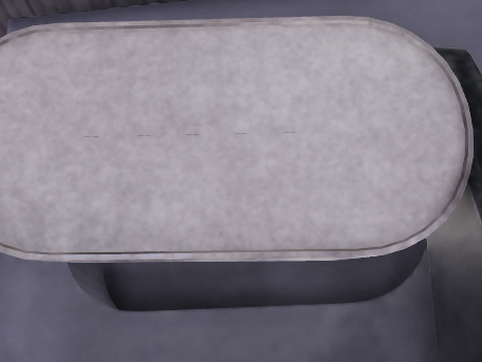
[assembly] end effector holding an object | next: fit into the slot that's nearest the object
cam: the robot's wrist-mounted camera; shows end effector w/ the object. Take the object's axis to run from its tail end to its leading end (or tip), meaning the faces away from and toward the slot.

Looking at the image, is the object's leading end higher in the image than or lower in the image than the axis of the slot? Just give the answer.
Higher
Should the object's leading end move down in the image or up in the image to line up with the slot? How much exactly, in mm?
Down, 3 mm
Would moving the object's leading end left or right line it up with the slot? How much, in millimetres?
0 mm
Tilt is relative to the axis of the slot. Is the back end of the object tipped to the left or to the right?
right
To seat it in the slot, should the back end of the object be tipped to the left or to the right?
left
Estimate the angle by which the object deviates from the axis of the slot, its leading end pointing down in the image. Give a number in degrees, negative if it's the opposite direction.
-12
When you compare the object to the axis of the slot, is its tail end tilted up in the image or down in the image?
Down
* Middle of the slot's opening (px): (239, 218)
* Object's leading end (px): (213, 167)
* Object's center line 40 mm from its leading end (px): (201, 136)
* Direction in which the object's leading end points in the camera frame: [0.05, 0.29, 0.96]
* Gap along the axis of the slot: 24 mm
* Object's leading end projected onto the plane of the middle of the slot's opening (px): (238, 204)
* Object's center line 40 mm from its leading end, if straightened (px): (155, 79)
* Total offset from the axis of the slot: 3 mm
